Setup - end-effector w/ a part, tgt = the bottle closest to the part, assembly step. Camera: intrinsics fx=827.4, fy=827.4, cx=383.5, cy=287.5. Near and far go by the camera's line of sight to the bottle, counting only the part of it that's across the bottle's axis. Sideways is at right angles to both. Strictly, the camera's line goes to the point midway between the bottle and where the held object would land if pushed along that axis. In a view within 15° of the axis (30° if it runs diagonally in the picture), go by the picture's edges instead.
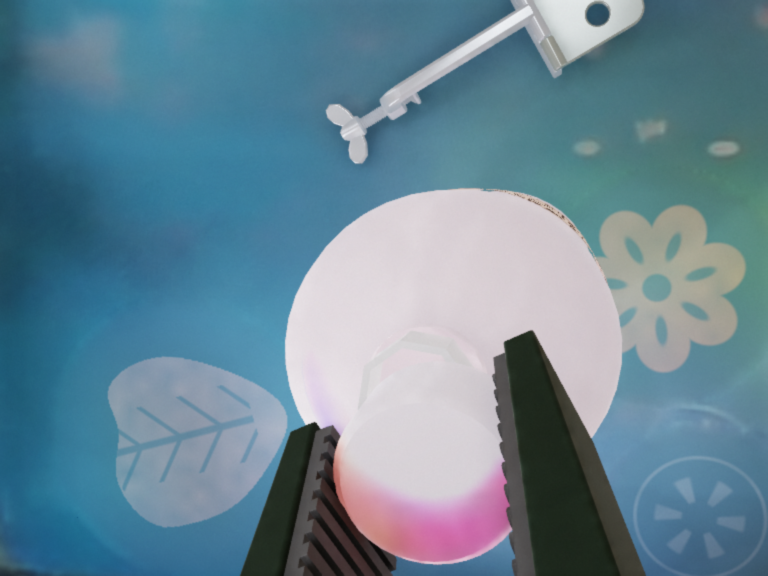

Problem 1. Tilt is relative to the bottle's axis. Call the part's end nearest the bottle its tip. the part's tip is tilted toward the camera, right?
yes
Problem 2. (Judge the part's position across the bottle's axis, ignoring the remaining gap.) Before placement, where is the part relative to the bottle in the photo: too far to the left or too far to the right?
It's too far to the right.
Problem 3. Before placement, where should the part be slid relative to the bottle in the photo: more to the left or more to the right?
It should be slid more to the left.
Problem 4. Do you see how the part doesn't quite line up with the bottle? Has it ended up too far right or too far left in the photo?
It's ended up too far right.
